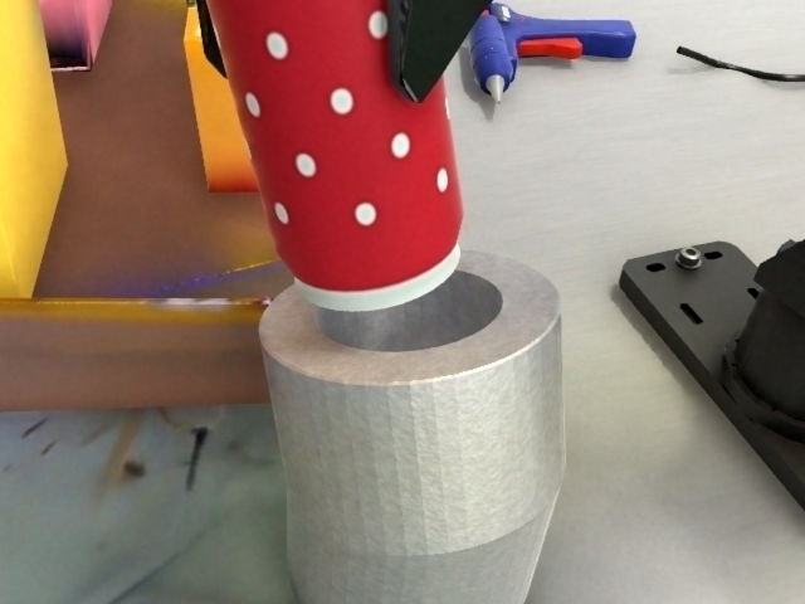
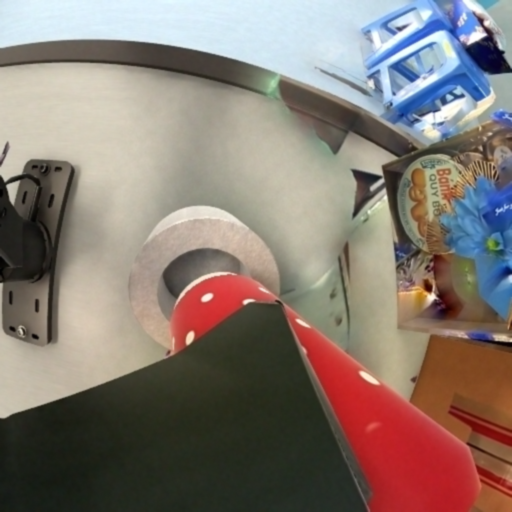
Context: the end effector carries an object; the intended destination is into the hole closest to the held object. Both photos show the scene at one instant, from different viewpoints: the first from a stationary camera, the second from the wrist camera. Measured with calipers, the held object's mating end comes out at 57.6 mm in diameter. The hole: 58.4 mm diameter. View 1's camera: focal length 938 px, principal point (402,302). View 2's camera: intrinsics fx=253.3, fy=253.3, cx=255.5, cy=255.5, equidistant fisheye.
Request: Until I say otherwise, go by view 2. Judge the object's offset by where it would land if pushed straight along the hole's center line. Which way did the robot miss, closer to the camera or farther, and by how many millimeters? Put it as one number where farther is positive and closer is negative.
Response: +7.3 mm
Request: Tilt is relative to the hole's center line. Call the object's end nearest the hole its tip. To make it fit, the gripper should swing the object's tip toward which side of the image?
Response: Right
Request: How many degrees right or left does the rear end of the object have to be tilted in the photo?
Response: 7° left.
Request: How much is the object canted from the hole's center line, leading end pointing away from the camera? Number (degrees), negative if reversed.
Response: 2
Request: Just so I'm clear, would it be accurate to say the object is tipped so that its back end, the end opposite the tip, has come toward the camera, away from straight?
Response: Yes
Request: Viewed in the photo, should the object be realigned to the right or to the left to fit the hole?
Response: Left
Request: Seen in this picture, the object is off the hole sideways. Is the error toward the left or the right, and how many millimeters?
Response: Toward the right, 4.7 mm
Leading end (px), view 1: (377,264)
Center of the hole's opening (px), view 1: (408,306)
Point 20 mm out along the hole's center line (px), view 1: (402,246)
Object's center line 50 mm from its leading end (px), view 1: (345,111)
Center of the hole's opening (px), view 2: (206,295)
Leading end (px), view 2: (219,316)
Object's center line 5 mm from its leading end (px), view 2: (221,320)
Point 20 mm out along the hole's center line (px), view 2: (209,312)
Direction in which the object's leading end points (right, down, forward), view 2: [-0.38, -0.23, 0.90]
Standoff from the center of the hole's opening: 14.0 mm
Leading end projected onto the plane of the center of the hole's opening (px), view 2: (215,304)
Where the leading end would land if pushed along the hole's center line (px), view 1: (382,305)
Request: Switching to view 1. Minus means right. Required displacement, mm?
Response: -8.2 mm
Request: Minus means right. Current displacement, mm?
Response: 8.2 mm
